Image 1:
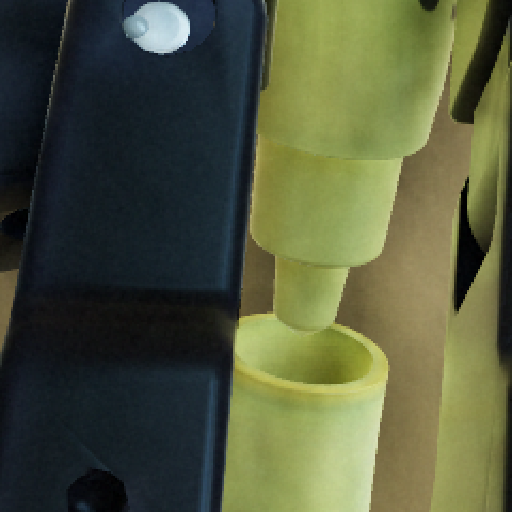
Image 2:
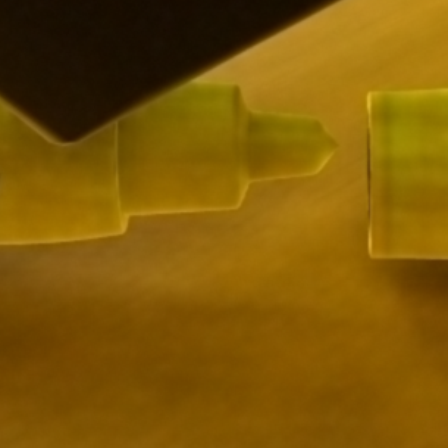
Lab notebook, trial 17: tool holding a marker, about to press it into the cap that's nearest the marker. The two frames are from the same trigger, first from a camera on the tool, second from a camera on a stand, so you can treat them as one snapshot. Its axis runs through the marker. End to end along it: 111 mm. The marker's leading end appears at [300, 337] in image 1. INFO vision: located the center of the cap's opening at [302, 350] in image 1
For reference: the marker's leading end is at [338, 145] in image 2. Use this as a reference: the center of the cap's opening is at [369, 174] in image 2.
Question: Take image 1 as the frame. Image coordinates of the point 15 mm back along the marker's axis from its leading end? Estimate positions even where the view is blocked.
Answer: [326, 172]
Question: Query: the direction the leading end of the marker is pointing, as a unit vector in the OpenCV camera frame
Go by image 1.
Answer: [-0.15, 0.96, 0.23]
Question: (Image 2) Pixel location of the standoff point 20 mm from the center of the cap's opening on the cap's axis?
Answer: [149, 177]
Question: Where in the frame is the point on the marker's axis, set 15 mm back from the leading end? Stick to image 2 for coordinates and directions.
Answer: [171, 146]
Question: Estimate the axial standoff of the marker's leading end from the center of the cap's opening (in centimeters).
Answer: 0.28
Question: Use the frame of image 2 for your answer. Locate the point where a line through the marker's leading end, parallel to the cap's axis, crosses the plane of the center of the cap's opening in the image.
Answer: [369, 145]
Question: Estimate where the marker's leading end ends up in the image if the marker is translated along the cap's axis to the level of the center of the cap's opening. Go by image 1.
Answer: [295, 367]
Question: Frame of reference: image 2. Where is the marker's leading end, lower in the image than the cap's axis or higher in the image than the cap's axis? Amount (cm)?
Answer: 0.27 cm higher
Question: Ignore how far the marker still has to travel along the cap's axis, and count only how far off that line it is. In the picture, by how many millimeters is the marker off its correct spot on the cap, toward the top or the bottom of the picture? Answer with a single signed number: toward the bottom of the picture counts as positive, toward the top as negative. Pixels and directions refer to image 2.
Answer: -2.7 mm
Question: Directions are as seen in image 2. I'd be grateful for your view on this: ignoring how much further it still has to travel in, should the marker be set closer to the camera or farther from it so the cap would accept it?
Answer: farther
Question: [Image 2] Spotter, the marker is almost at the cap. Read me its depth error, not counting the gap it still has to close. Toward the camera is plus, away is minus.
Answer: +2.3 mm
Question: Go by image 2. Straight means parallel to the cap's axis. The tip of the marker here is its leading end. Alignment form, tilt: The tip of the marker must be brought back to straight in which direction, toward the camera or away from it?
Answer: The tip must be brought back 2° toward the camera.
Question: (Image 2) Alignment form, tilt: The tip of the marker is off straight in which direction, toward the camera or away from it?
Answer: The tip is off straight by 2° away from the camera.
